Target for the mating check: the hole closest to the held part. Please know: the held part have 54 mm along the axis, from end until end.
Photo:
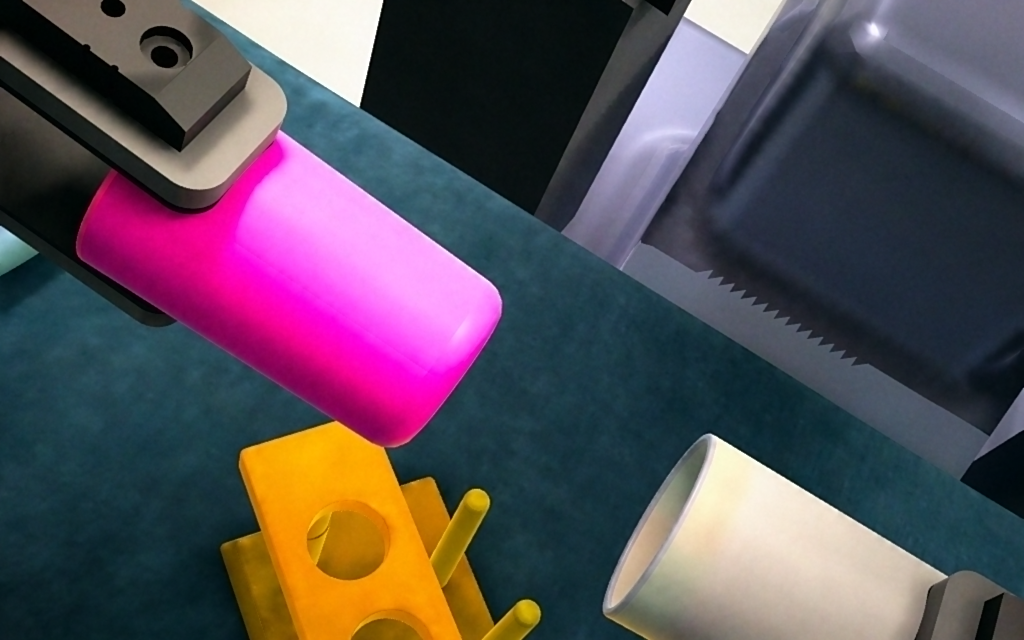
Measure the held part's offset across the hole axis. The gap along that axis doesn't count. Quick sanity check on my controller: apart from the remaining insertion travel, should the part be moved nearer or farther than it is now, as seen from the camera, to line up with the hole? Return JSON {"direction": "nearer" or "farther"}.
{"direction": "farther"}
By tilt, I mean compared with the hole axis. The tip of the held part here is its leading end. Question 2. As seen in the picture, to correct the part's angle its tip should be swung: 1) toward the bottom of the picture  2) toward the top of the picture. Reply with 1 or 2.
2
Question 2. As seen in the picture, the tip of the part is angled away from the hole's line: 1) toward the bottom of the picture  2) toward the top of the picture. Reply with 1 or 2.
1
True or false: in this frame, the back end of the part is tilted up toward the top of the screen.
True
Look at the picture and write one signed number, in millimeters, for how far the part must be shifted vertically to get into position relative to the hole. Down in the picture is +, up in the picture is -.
+2.9 mm
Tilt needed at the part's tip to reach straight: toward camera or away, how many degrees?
Toward, 7°
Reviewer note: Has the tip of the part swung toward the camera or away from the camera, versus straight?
The tip has swung 7° away from the camera.
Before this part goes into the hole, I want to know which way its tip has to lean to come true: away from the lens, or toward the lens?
Toward the lens
